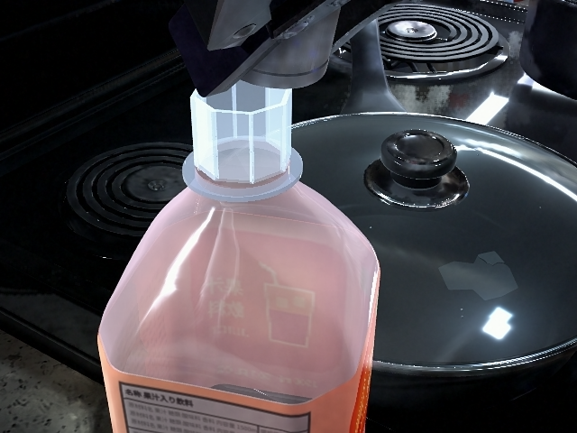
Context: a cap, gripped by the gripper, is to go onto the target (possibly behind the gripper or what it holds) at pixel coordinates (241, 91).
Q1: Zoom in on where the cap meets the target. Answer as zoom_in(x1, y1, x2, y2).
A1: zoom_in(120, 0, 410, 290)
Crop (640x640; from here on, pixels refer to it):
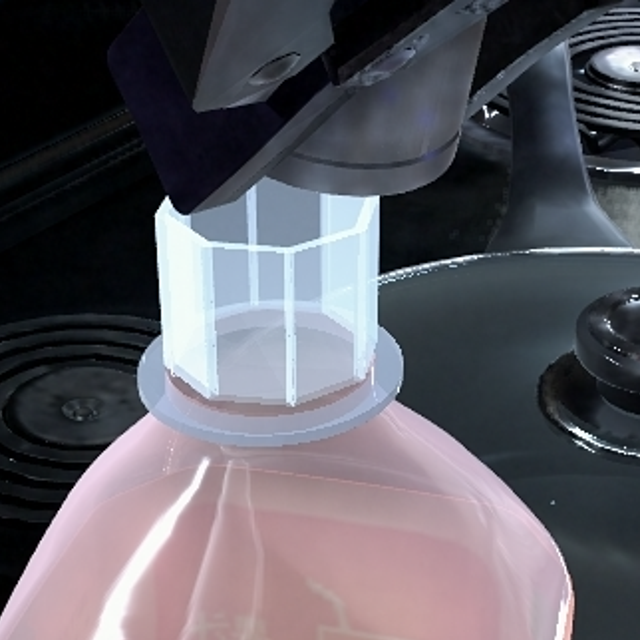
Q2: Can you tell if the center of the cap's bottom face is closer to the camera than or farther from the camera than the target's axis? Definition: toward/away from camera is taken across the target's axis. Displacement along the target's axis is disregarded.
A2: Farther
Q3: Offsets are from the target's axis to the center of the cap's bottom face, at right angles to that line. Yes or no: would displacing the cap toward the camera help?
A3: Yes
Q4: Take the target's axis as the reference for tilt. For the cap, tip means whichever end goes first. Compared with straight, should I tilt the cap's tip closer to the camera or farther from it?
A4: Closer to the camera.
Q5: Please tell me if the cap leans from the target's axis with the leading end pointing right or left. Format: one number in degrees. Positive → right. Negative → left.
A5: -10
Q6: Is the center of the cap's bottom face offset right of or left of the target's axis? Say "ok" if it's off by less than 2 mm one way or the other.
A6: Right
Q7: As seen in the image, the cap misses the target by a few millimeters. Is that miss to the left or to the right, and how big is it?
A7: To the right, 7.2 mm
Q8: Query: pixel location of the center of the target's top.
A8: [268, 203]
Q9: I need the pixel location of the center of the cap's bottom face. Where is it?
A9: [328, 123]
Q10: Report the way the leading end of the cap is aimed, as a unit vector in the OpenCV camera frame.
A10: [-0.20, 0.71, 0.68]
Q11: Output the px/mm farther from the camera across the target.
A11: 3.6
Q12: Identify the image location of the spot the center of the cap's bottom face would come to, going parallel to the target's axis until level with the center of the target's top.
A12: [328, 170]
